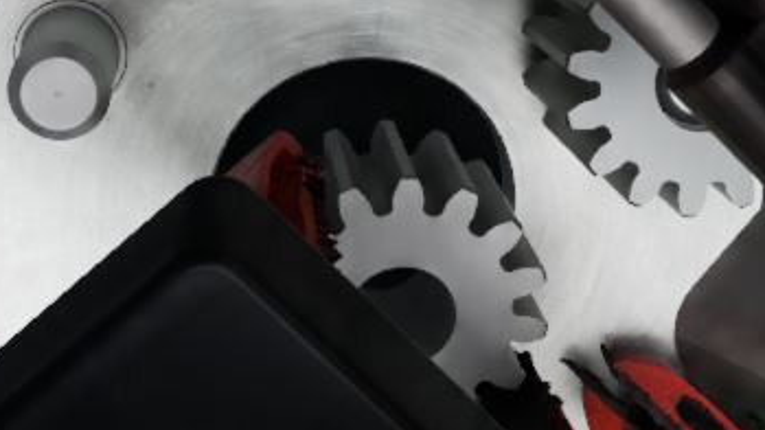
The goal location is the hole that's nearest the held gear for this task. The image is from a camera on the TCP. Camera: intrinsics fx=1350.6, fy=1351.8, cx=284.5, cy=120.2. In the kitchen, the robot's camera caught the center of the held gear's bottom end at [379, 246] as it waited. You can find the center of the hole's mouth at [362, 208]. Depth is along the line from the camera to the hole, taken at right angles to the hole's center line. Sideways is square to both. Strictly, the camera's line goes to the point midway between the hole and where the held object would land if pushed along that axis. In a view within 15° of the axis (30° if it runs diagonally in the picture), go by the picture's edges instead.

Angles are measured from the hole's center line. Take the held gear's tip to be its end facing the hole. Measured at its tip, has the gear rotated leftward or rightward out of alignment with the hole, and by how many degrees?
Rightward, 2°
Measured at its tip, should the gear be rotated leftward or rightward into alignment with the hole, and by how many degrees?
Leftward, 2°
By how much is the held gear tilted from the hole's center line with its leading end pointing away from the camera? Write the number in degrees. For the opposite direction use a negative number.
-1
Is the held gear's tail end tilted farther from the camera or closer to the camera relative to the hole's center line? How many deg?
1 degree farther
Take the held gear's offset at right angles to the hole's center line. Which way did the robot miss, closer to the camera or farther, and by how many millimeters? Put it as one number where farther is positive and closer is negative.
+2.9 mm
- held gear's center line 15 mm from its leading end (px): [391, 286]
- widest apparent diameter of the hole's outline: 306 px
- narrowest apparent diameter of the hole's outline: 284 px
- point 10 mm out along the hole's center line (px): [371, 229]
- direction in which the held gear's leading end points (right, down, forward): [-0.06, -0.30, 0.95]
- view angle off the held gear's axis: 24 degrees
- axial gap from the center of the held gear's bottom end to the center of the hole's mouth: 10.5 mm
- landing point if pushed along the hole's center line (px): [369, 223]
